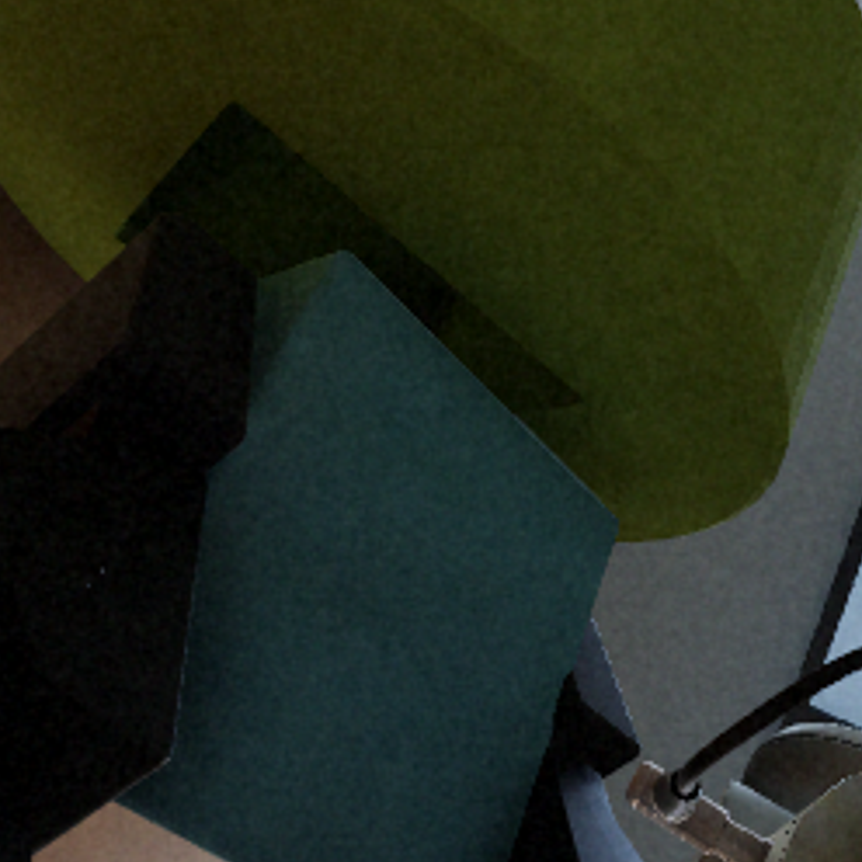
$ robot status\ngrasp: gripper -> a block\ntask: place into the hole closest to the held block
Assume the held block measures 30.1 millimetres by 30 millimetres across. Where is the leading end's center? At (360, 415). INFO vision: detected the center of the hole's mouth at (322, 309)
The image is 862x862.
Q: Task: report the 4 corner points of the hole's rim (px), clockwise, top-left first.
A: (233, 98), (588, 402), (376, 436), (112, 235)
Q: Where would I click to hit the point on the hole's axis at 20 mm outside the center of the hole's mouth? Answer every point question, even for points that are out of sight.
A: (176, 534)
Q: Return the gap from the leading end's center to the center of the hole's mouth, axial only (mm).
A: 5.1
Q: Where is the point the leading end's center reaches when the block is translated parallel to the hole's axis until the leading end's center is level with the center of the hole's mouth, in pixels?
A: (391, 363)
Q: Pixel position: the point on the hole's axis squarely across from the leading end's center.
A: (288, 361)
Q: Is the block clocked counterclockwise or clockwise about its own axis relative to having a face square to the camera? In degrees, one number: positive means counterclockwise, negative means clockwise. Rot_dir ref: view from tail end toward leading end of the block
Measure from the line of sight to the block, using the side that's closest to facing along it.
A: -30.1
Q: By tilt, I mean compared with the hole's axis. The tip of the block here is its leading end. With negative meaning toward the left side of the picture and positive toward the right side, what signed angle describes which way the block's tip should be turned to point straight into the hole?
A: +2.0°
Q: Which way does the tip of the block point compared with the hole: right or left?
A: Left
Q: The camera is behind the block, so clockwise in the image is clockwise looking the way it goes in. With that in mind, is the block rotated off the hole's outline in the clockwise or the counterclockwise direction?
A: It's rotated off in the clockwise direction.
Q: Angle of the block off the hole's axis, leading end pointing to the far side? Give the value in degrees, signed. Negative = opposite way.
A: 5.3
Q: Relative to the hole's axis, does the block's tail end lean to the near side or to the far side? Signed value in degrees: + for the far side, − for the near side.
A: -5.3
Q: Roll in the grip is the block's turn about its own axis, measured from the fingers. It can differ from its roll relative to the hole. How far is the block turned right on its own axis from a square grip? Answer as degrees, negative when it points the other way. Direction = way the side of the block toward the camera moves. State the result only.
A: -0.4
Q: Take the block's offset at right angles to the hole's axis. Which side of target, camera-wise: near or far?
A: Far.
